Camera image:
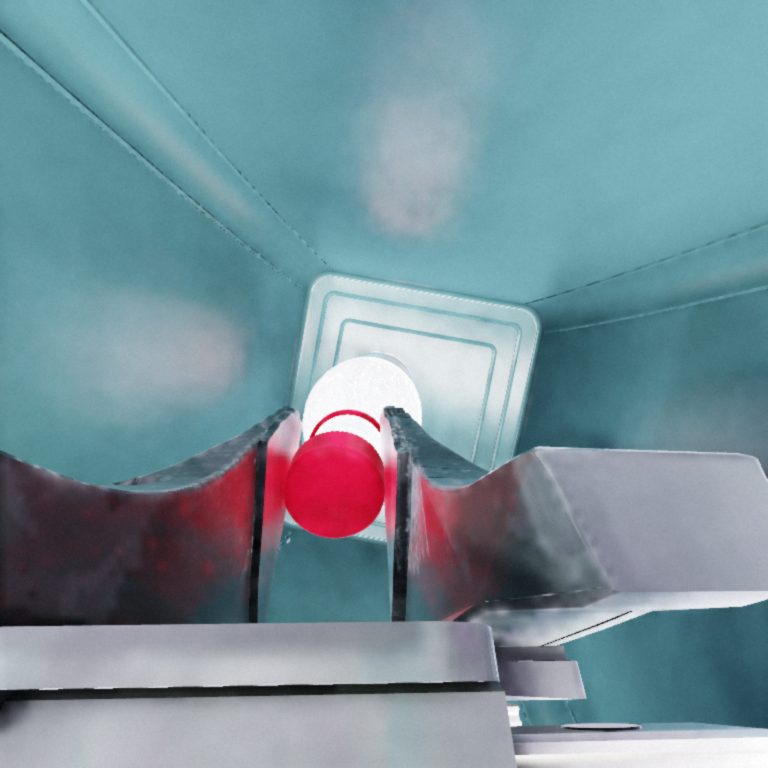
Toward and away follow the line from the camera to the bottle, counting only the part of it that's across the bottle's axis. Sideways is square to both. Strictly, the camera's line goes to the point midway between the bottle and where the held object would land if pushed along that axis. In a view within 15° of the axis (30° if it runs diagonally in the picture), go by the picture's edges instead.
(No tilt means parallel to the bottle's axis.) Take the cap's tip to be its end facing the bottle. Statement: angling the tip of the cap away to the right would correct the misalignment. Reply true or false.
true
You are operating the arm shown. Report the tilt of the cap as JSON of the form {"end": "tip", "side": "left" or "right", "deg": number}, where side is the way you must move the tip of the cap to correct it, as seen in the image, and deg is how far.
{"end": "tip", "side": "right", "deg": 7}
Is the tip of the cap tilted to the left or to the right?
The tip is tilted to the left.
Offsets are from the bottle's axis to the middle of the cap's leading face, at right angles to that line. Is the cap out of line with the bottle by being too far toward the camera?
No
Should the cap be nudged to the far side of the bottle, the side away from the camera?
No
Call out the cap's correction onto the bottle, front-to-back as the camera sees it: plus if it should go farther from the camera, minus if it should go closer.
-2.7 mm
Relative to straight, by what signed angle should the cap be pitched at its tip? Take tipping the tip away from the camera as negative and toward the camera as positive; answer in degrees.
-6°
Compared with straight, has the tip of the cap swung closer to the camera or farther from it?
closer
